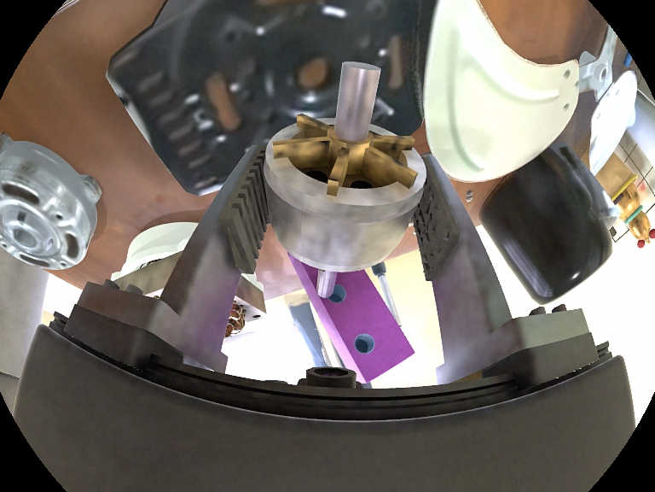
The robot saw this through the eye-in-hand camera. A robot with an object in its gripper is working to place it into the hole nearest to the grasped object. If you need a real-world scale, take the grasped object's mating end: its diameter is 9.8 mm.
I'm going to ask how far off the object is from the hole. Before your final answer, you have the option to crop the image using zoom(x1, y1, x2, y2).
zoom(270, 250, 370, 350)
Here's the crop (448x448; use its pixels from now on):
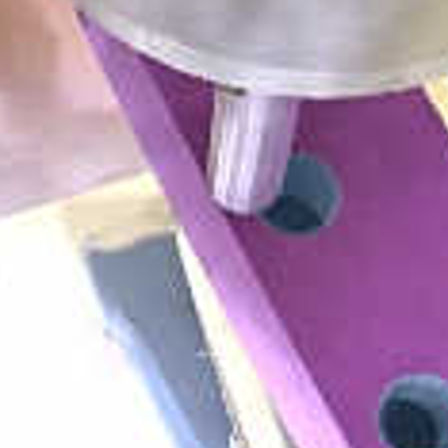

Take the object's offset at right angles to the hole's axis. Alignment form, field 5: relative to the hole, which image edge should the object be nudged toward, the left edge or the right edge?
Right edge
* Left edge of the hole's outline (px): [254, 185]

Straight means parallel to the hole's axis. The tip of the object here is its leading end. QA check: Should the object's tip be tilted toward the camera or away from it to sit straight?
The tip should be tilted 6° away from the camera.

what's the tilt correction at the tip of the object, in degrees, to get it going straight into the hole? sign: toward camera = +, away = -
-6°
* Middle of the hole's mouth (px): [295, 194]
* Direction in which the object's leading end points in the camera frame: [-0.09, 0.60, 0.79]
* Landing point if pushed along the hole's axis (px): [241, 203]
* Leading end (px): [244, 179]
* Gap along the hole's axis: 9.2 mm

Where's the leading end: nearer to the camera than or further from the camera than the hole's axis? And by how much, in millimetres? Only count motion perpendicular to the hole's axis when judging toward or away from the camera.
Nearer, 3.0 mm
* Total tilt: 6°
